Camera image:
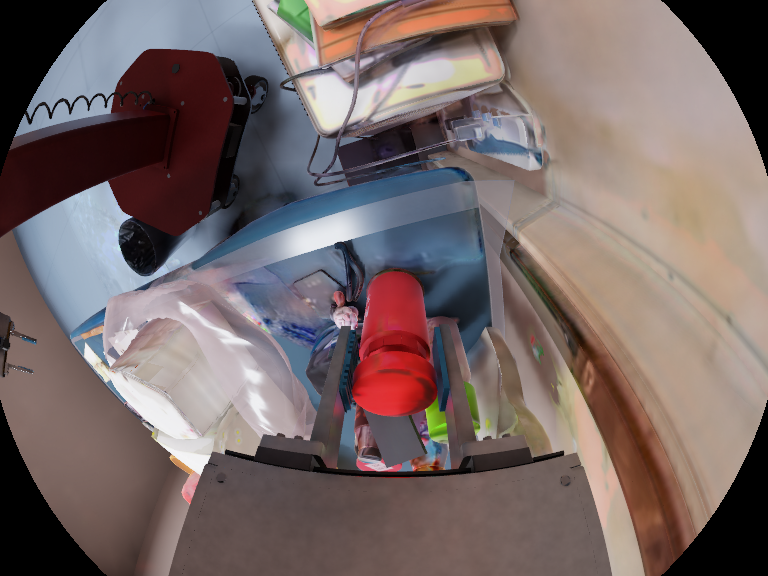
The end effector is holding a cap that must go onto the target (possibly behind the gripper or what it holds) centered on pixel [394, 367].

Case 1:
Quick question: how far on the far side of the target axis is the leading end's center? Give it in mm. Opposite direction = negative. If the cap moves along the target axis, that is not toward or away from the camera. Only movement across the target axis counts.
-9.4

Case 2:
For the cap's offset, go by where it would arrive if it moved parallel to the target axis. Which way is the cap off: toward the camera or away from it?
Toward the camera, 9.4 mm.

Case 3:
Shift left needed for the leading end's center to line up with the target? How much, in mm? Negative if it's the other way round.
0.1
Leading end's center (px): [395, 378]
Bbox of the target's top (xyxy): [362, 344, 426, 386]
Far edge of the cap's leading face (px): [394, 401]
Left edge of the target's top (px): [362, 366]
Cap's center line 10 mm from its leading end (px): [394, 393]
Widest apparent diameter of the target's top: 64 px
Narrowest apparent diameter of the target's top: 42 px
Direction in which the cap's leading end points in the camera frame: [0.04, -0.54, 0.84]
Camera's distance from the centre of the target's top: 17.7 cm
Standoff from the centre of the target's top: 17.4 mm
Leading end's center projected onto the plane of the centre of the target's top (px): [395, 357]
